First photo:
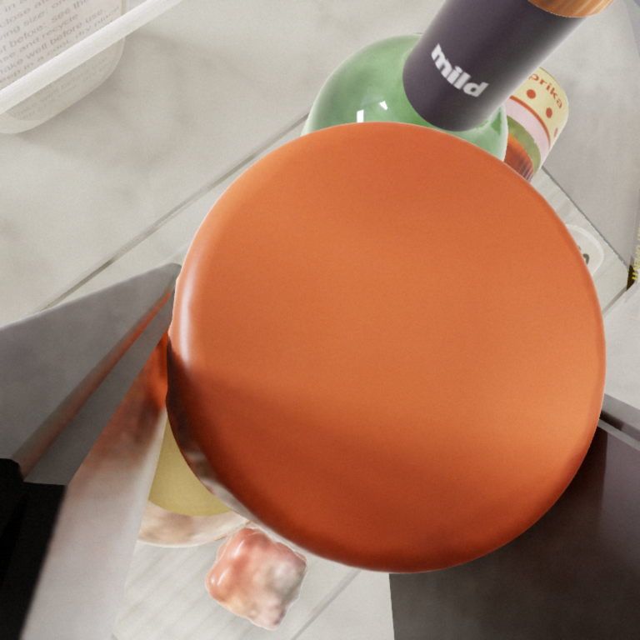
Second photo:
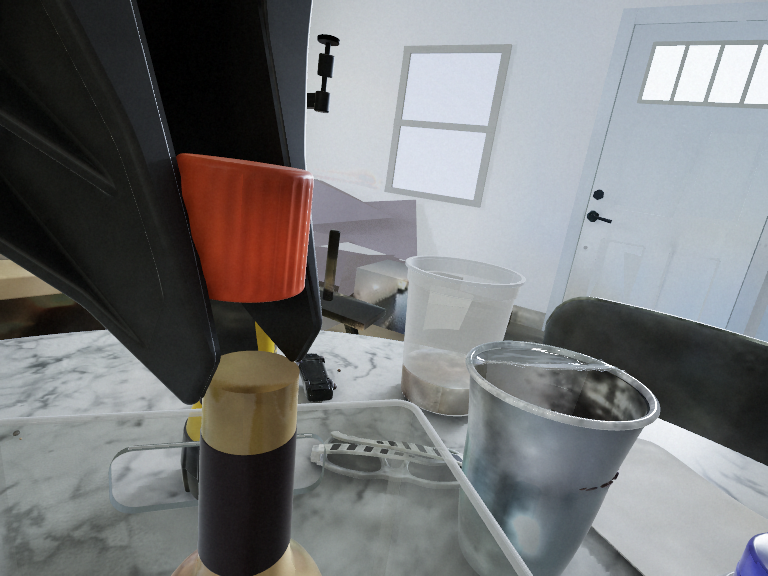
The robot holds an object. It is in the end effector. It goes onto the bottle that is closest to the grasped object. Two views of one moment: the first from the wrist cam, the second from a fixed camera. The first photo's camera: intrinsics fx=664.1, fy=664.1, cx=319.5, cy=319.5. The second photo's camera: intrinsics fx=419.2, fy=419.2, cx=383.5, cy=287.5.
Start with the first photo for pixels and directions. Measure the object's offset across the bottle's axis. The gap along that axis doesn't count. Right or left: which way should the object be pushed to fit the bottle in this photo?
It should be pushed to the left.
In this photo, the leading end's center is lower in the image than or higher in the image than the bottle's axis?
Higher
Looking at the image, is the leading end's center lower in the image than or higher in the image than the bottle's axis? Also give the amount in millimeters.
2 mm higher
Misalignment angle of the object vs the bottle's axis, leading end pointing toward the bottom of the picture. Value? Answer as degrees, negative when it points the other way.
1
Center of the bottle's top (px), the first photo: (205, 419)
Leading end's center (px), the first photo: (314, 380)
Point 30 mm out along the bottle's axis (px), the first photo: (231, 402)
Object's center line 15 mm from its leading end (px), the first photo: (371, 349)
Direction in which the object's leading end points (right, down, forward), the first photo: [-0.23, 0.20, 0.95]
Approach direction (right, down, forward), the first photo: [-0.22, 0.18, 0.96]
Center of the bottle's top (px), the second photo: (252, 369)
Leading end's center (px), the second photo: (241, 281)
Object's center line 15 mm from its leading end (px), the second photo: (245, 202)
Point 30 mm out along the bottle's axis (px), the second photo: (259, 235)
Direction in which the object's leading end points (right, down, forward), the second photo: [-0.15, 0.95, 0.28]
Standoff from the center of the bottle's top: 22 mm
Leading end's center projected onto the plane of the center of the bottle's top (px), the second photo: (237, 386)
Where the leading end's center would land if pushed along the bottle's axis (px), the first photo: (272, 398)
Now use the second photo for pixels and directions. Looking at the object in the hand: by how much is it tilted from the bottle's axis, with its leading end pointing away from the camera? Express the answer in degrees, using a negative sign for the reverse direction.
1
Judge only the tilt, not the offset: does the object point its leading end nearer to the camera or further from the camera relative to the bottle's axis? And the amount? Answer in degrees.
1° further
